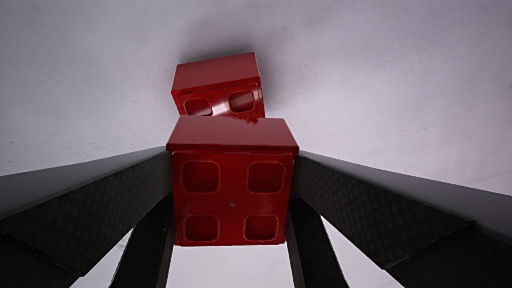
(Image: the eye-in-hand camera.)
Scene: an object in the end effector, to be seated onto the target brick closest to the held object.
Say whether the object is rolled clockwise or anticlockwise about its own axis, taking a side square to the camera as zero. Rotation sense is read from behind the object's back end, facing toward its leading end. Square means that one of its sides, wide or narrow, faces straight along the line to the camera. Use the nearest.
clockwise
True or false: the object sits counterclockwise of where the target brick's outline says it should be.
False.
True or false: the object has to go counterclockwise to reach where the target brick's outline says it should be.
True.
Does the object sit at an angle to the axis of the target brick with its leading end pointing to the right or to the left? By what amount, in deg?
right, 1°
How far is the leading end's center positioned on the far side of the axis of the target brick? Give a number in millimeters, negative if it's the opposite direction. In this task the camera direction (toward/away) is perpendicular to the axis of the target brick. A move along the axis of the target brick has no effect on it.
0
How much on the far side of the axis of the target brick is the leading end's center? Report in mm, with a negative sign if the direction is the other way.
0
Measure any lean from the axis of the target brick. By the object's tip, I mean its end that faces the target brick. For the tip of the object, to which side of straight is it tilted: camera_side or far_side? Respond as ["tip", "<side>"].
["tip", "far_side"]
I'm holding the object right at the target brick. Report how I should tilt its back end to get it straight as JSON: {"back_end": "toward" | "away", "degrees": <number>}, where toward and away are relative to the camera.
{"back_end": "away", "degrees": 18}
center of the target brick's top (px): [224, 122]
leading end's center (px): [231, 162]
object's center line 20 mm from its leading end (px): [232, 202]
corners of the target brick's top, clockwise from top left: [174, 96], [257, 82], [266, 143], [197, 155]
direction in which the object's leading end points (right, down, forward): [-0.09, -0.43, 0.90]
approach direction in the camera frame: [-0.10, -0.68, 0.72]
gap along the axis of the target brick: 21 mm
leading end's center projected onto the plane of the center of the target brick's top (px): [229, 122]
